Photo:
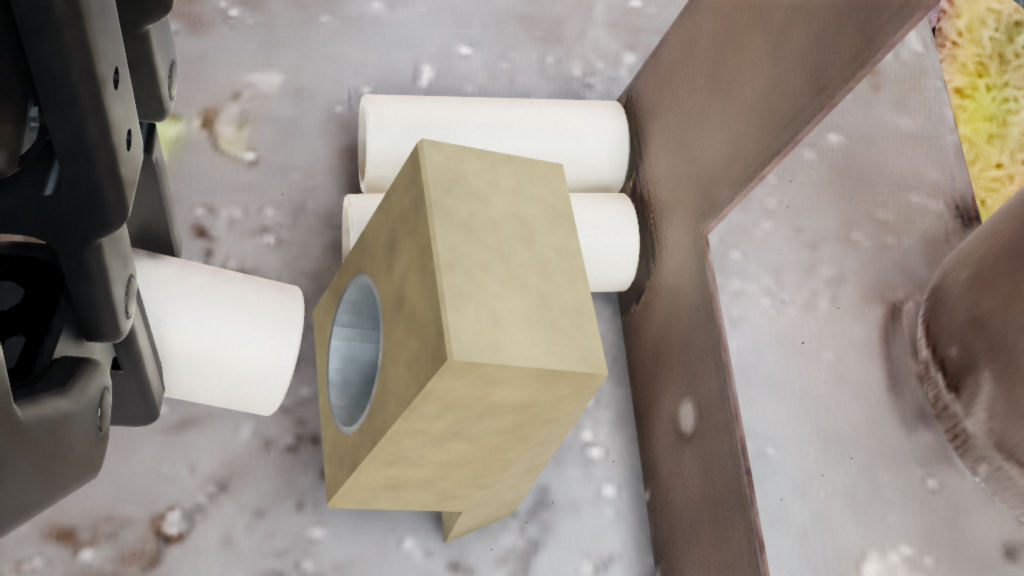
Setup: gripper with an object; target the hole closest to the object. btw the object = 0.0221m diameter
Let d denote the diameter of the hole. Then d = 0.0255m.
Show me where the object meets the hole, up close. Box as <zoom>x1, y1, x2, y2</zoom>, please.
<zoom>80, 190, 430, 540</zoom>
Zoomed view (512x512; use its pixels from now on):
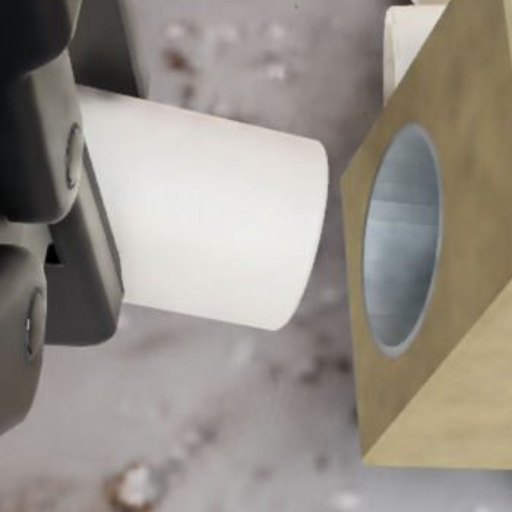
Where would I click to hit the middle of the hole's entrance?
(399, 238)
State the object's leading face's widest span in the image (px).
193
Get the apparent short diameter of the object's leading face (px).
42
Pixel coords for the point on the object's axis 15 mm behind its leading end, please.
(167, 207)
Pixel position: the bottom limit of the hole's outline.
(388, 347)
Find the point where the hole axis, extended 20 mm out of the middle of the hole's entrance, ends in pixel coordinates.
(231, 222)
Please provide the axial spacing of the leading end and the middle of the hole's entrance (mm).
12.3
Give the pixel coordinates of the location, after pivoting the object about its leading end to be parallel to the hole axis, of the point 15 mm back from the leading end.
(166, 223)
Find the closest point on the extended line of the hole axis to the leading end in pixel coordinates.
(298, 228)
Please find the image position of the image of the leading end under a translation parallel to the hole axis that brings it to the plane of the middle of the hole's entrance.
(400, 244)
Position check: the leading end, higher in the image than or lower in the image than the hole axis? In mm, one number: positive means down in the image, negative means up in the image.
+0.8
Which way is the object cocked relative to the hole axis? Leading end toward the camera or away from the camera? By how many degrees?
3.7° toward
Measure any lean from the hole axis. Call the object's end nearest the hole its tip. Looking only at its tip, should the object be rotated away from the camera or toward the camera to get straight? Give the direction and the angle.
Away from the camera, 3.7°
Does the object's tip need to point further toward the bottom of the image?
No
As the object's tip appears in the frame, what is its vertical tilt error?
Tip tilted down
